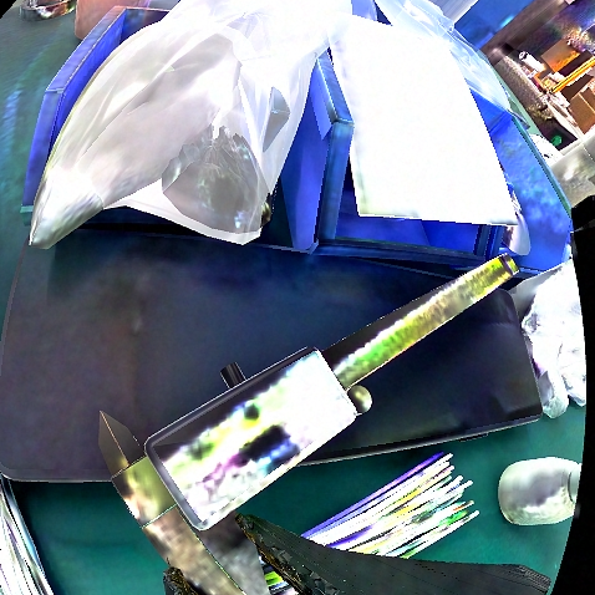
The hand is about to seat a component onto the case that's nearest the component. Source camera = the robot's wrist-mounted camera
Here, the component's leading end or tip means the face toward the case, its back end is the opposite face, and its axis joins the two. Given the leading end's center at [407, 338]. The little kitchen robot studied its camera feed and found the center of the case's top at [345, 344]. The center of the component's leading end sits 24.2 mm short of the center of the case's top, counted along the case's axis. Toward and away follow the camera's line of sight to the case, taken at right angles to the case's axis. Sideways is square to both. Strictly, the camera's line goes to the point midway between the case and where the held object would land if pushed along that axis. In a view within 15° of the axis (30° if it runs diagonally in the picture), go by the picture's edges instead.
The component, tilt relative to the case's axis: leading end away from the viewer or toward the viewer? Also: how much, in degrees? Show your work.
Leading end at [407, 338]
10 mm back along its center line: [422, 329]
If it were straight, that would be at [422, 329]
The difference has a component of 0.1 px away from the viewer
At about 1.68 px/mm, that's 0.1 / 1.68 = 0.1 mm
Its back end leans asin(0.1 / 10) = 1° that way, so its leading end points toward the viewer
Final answer: 1° toward
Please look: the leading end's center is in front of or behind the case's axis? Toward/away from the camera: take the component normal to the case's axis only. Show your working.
Leading end at [407, 338], case at [345, 344]
Gap along the axis ≈ 24.2 mm
Pushed straight on, it lands at [378, 356]
Its miss has a component of 20.8 px away from the viewer
Scale that way ≈ 1.7 px/mm
Offset = 20.8 / 1.7 = 12.2 mm
Final answer: behind
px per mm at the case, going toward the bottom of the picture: 2.2
